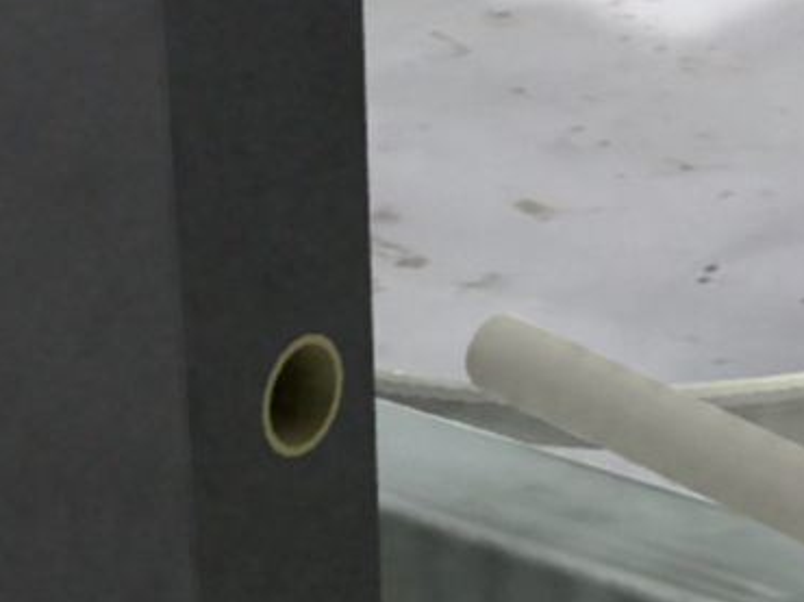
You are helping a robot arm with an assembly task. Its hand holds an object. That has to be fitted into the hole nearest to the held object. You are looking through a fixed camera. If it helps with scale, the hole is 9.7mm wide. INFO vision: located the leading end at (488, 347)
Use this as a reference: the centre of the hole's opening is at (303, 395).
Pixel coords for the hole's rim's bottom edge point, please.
(287, 447)

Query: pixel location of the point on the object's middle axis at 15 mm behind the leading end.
(623, 411)

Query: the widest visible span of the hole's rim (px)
108

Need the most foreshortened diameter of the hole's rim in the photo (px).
62

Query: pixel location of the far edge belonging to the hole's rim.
(333, 403)

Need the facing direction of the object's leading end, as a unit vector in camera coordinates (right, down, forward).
[-0.77, -0.40, 0.49]

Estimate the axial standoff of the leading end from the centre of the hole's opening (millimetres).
17.6

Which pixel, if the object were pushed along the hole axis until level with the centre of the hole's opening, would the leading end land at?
(331, 301)

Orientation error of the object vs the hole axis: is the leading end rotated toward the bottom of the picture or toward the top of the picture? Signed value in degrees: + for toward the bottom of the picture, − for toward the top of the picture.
-8

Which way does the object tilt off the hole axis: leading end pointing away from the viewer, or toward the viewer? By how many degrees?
0 deg
